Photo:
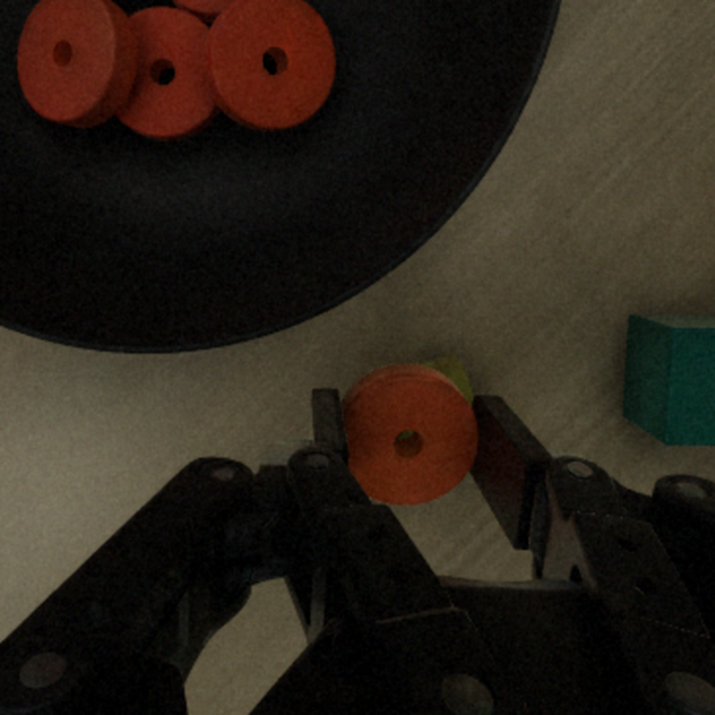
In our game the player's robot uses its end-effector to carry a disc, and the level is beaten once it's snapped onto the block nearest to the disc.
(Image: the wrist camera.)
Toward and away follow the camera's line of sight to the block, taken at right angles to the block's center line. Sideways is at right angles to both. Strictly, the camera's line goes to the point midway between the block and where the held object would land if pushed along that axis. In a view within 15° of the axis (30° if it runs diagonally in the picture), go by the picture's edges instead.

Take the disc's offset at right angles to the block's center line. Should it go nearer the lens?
No
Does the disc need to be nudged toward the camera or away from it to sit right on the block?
Away from it
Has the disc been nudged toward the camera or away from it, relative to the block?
Toward it
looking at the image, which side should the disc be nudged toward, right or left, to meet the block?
right
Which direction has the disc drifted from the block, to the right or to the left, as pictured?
It has drifted to the left.
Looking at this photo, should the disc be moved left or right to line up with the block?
It should be moved right.
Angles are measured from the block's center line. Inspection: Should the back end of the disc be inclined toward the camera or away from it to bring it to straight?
The back end should be inclined 6.8° toward the camera.
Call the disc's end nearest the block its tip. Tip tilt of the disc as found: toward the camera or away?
As found, the tip is tilted 6.8° toward the camera.
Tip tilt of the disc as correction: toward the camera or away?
As correction, the tip should be tilted 6.8° away from the camera.
